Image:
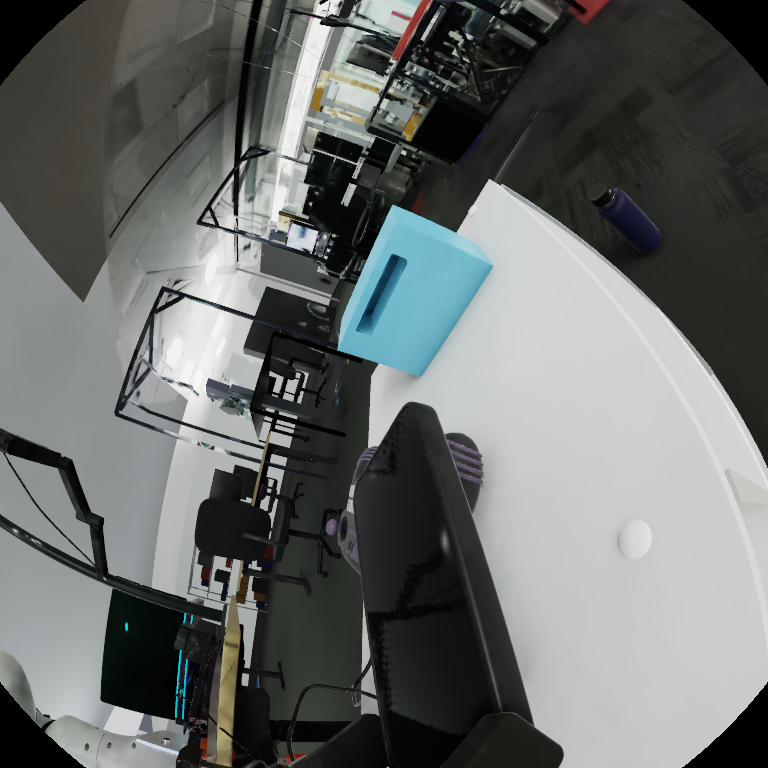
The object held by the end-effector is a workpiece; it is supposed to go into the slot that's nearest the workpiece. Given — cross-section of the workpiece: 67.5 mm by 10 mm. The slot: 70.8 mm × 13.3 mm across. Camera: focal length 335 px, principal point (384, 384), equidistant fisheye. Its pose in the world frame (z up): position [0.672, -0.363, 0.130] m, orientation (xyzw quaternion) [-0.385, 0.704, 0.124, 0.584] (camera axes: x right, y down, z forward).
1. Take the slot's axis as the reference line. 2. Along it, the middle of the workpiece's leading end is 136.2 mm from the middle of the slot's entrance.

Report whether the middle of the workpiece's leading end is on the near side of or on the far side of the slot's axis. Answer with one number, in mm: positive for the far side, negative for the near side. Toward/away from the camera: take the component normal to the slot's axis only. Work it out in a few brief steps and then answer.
Leading end at (386, 449), slot at (380, 297)
Gap along the axis ≈ 136.2 mm
Pushed straight in, it lands at (380, 296)
Its miss has a component of 0.5 px to the near side
Scale that way ≈ 1.18 px/mm
Offset = 0.5 / 1.18 = 0.4 mm
Final answer: -0.4
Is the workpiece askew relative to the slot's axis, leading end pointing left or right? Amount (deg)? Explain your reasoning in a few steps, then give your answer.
Leading end at (386, 449)
50 mm back along its center line: (406, 557)
If it were straight, that would be at (390, 561)
The difference has a component of 16.1 px right
At about 2.88 px/mm, that's 16.1 / 2.88 = 5.6 mm
Its rear end leans asin(5.6 / 50) = 6° that way, so its leading end points left
Final answer: left, 6°
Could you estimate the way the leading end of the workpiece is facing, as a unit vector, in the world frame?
[0.99, 0.11, 0.08]
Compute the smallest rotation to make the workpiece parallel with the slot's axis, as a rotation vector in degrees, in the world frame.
[0, 4, -6]
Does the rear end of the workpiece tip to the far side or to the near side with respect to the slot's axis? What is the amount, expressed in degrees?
near side, 4°
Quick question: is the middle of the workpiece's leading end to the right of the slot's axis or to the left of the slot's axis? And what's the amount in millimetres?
right, 0.1 mm
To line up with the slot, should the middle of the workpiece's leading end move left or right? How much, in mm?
left, 0.1 mm
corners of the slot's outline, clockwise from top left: (391, 253), (409, 260), (370, 336), (355, 330)
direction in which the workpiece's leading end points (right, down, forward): [-0.14, -0.63, 0.77]
